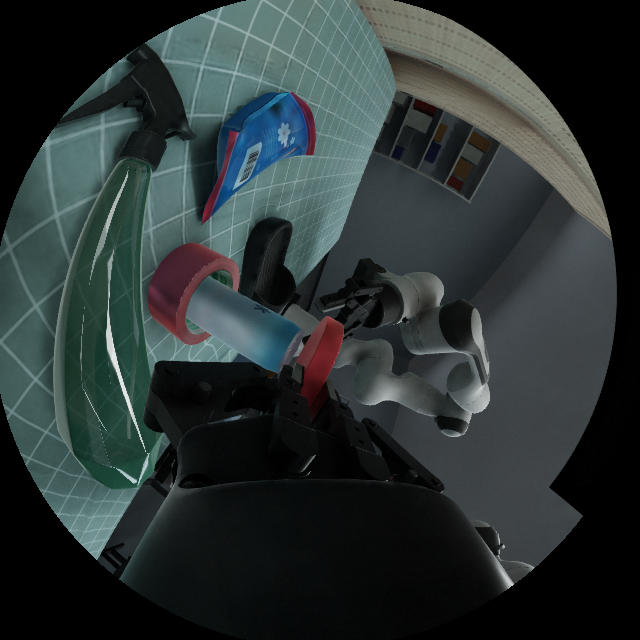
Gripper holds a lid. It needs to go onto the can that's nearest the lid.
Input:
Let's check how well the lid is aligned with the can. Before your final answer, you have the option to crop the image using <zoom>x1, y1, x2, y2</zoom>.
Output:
<zoom>210, 280, 390, 460</zoom>
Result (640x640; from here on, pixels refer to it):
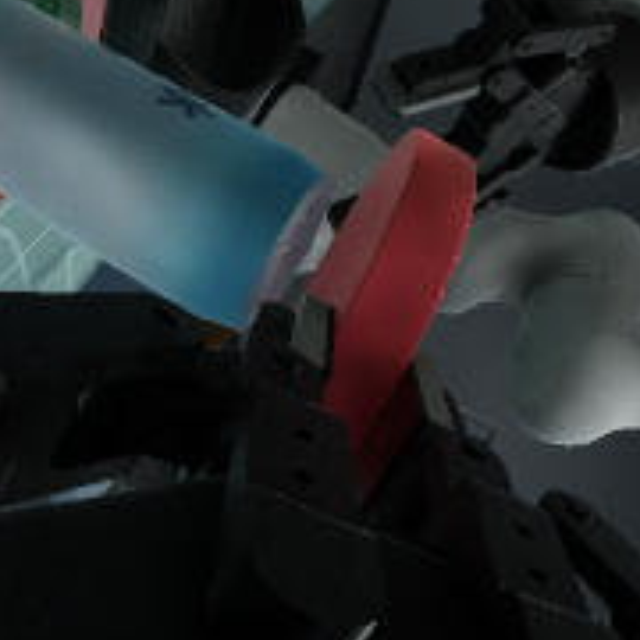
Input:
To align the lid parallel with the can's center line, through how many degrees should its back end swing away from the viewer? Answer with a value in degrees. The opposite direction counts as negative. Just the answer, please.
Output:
-10
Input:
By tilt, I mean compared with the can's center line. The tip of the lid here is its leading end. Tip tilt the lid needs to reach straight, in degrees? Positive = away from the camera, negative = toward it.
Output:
+10°
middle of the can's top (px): (292, 258)
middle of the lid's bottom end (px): (317, 301)
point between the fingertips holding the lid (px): (342, 377)
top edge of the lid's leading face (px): (410, 128)
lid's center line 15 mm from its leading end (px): (372, 330)
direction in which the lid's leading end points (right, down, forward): [-0.87, -0.49, -0.10]
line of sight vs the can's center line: 83 degrees
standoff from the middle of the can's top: 12.5 mm
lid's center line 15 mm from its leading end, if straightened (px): (372, 331)
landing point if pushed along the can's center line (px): (272, 276)
